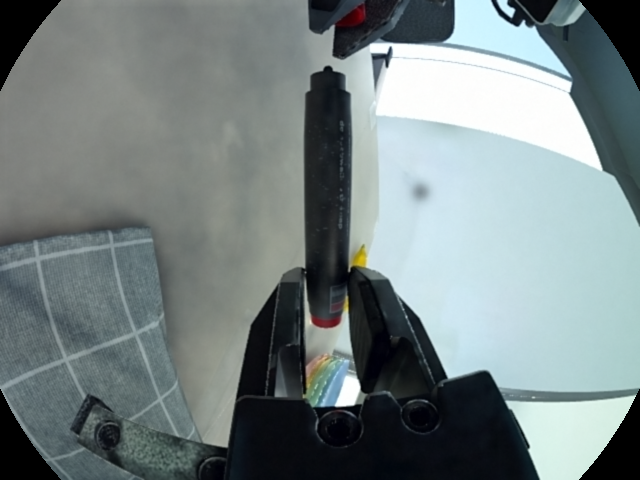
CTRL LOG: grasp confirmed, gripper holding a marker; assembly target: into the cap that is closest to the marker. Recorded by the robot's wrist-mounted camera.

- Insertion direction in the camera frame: [0.09, -0.95, -0.30]
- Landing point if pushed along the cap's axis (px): (333, 18)
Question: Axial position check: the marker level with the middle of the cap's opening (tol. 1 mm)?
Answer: No
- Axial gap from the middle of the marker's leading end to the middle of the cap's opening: 24 mm
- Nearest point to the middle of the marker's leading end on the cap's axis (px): (337, 63)
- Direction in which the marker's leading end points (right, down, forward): [0.00, -0.96, -0.29]
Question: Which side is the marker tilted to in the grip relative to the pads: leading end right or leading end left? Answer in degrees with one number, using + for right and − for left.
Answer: 0
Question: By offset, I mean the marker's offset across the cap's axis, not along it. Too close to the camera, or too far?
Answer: Too far.
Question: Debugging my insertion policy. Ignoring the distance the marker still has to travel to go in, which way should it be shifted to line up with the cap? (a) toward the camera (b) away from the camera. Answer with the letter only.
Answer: a
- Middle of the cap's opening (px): (341, 15)
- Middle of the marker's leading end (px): (328, 65)
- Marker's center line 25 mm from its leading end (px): (328, 124)
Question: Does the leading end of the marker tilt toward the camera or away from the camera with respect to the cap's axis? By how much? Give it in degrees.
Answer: Away, 1°
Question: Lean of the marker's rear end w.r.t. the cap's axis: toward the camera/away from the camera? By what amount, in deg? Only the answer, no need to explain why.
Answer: Toward, 1°
